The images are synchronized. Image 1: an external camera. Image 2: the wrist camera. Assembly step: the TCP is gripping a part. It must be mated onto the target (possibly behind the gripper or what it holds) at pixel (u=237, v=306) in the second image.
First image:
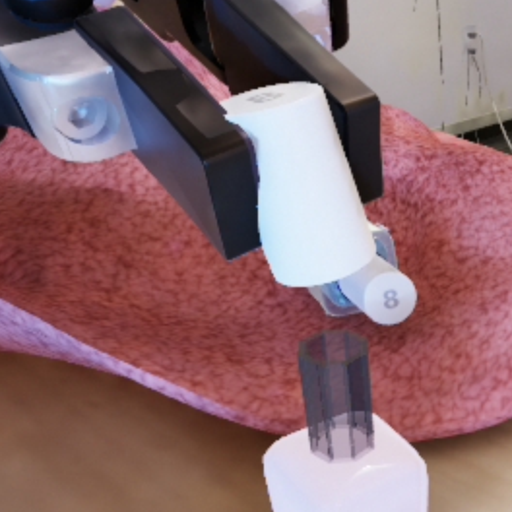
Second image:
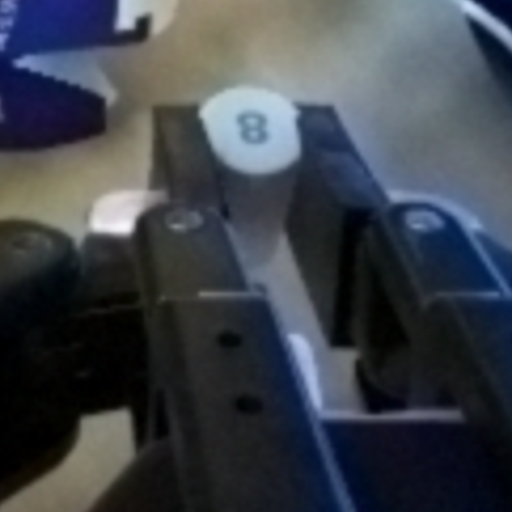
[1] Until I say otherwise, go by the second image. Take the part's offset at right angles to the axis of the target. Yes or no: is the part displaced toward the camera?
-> No
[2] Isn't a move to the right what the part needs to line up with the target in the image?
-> No
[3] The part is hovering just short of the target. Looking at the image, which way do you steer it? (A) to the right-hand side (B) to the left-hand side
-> B
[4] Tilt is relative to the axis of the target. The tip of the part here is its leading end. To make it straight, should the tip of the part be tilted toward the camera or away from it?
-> The tip should be tilted 8° toward the camera.
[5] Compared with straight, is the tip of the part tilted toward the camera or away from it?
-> The tip is tilted 8° away from the camera.
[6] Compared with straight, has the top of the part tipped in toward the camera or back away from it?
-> It has tipped 8 degrees in toward the camera.
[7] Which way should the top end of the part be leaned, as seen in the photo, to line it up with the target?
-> Left
